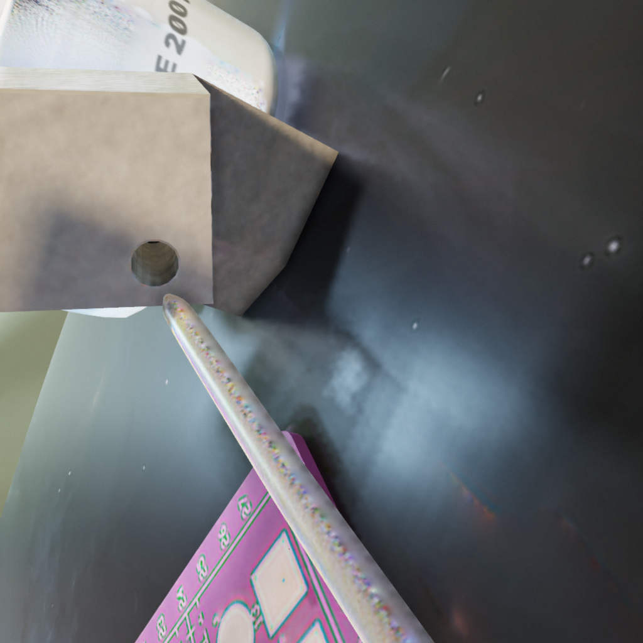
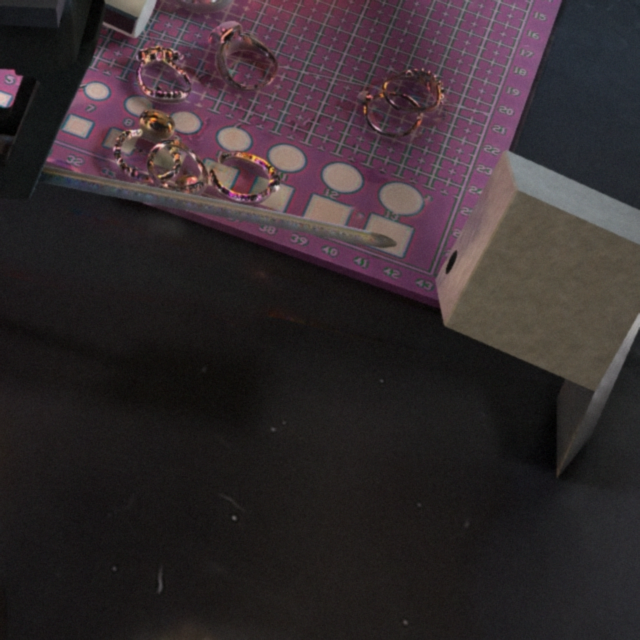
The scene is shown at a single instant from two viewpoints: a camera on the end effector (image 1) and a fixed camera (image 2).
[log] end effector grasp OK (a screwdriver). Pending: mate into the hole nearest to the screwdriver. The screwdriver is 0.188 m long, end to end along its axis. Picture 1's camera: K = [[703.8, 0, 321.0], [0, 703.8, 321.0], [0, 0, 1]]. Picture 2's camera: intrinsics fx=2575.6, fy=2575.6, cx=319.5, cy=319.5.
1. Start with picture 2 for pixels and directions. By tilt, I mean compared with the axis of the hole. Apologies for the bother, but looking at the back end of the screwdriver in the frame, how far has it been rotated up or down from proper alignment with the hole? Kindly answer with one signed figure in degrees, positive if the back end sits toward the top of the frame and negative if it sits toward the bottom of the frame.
-11°
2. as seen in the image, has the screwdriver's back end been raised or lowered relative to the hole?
it's been lowered.
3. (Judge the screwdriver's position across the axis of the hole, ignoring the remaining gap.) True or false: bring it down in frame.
False
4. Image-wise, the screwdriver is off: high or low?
Low
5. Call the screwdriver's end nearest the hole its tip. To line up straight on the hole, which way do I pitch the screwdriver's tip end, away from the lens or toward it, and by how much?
Away from the lens, 15°
